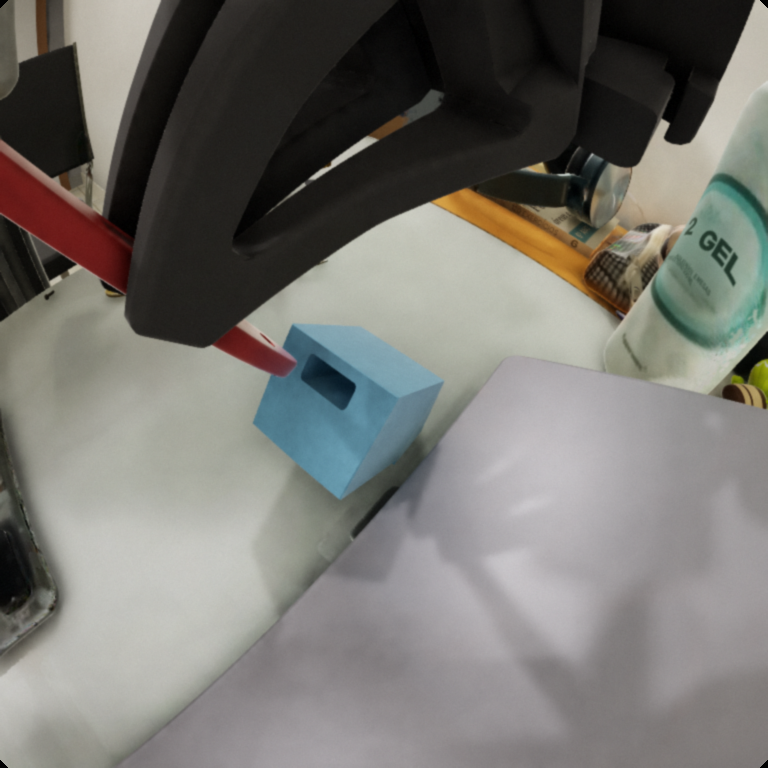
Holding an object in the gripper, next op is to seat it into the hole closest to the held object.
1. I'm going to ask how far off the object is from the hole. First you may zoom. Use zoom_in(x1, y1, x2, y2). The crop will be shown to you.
zoom_in(170, 250, 430, 510)
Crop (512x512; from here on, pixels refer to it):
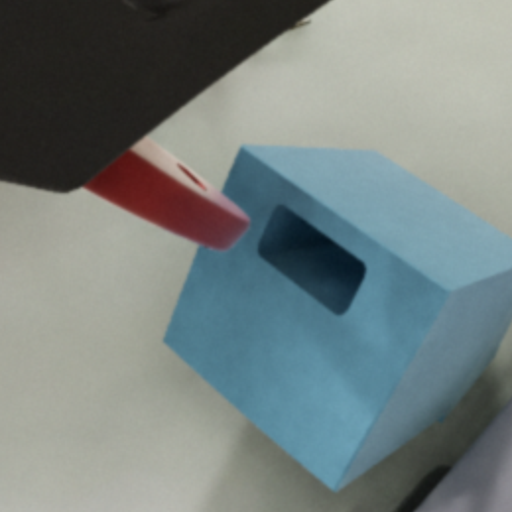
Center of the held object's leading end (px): [235, 231]
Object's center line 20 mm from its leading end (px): [148, 177]
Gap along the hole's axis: 6 mm
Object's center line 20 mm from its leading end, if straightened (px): [111, 245]
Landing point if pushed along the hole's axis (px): [263, 227]
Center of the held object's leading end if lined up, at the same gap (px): [282, 264]
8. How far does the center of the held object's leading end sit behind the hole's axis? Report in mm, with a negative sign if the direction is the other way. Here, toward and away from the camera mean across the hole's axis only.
6
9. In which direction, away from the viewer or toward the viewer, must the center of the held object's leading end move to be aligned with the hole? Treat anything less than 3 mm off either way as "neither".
Toward
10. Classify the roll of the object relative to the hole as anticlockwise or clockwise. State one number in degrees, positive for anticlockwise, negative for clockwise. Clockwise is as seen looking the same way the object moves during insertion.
-7
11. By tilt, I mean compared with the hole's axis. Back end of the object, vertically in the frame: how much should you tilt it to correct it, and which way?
18°, down
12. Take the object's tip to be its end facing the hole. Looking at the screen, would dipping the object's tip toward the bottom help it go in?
No
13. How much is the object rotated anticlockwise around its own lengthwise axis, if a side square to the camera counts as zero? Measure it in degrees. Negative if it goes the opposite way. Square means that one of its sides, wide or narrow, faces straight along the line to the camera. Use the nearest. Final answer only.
-13
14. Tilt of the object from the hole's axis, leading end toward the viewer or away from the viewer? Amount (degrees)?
Away, 16°
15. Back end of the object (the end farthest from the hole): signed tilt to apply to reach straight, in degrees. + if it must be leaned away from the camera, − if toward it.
16°
